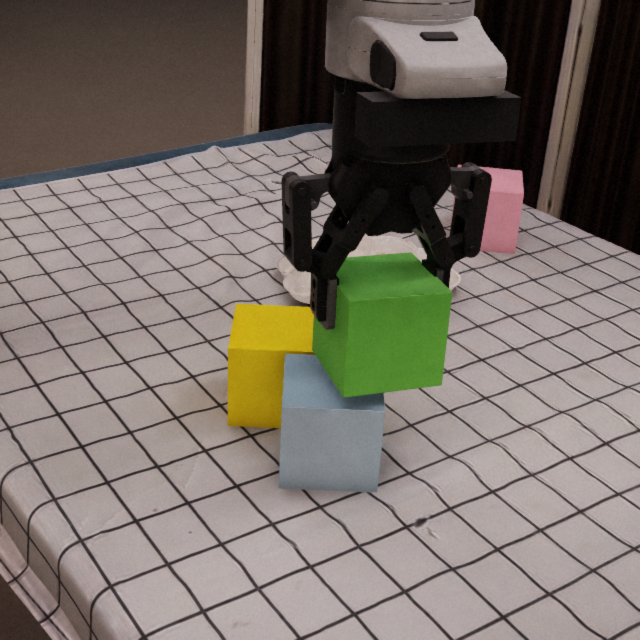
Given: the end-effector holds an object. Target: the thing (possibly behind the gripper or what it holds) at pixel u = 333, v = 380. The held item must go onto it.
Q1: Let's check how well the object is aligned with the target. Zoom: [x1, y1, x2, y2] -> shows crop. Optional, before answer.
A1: [160, 200, 500, 540]
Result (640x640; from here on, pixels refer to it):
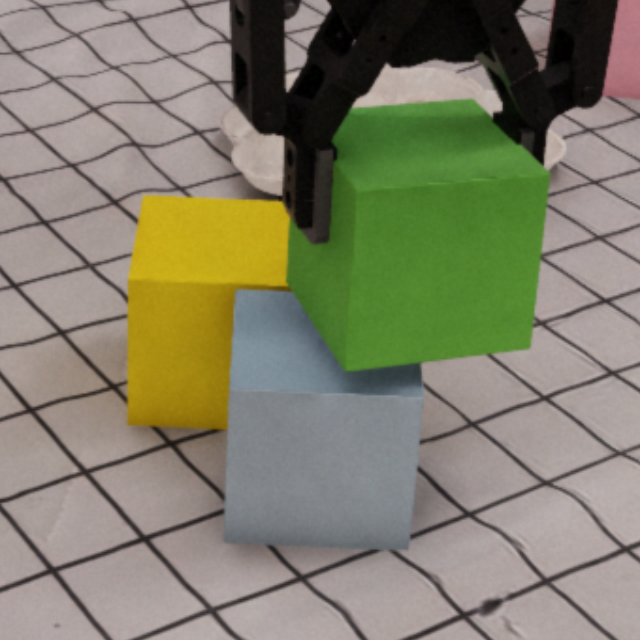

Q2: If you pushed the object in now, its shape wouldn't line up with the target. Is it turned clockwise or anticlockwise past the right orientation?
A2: It's turned anticlockwise past it.

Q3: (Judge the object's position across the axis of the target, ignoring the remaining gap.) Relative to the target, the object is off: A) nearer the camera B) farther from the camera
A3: B

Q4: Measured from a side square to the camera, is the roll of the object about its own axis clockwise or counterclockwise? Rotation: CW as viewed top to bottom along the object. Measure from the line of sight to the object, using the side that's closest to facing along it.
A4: Counterclockwise

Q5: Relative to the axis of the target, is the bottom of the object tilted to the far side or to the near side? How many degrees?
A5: Near side, 3 degrees

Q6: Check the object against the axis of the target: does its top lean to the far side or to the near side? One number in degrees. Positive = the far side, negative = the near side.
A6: 3

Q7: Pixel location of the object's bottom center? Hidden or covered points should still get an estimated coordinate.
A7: (404, 316)

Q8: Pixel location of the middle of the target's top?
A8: (325, 340)

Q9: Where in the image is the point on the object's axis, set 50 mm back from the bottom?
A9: (414, 194)

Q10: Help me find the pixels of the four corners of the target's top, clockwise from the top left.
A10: (235, 287), (415, 295), (424, 397), (227, 388)

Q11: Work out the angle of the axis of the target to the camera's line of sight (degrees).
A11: 58 degrees

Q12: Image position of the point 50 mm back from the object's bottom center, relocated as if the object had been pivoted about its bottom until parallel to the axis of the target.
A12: (415, 197)
